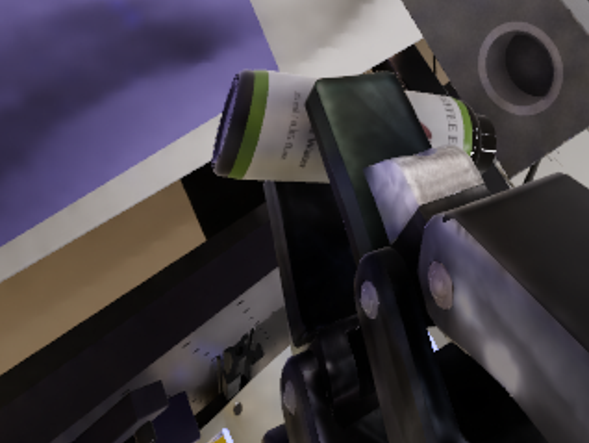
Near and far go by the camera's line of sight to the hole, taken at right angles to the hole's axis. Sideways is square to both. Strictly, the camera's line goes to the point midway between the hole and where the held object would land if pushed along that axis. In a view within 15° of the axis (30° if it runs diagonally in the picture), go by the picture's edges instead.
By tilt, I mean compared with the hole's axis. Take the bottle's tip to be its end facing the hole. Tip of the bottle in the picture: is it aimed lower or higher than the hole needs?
lower

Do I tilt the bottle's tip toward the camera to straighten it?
No.

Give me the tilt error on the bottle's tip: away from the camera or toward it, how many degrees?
Toward the camera, 19°

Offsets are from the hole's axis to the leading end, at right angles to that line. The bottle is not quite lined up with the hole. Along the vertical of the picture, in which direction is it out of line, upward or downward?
Downward

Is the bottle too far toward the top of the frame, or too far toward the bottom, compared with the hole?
Too far toward the bottom

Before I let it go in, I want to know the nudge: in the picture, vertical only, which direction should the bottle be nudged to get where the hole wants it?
Up
